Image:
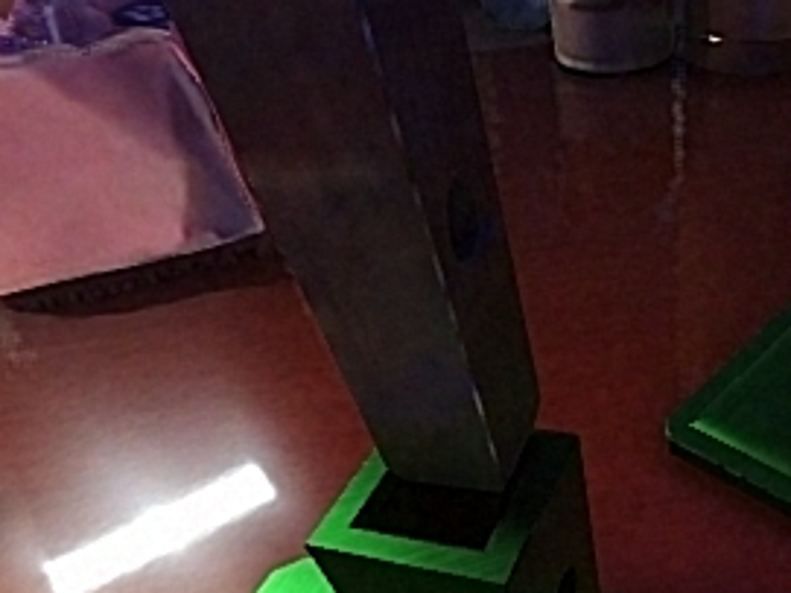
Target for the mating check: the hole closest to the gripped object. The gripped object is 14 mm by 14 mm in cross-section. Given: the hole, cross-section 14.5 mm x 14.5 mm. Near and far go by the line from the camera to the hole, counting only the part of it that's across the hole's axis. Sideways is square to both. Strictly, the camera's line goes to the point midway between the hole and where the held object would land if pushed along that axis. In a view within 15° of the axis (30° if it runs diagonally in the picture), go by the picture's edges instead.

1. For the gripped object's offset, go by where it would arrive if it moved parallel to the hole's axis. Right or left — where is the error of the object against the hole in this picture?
Right

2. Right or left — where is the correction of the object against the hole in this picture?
Left

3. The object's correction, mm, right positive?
-3.8 mm

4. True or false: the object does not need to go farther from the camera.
True
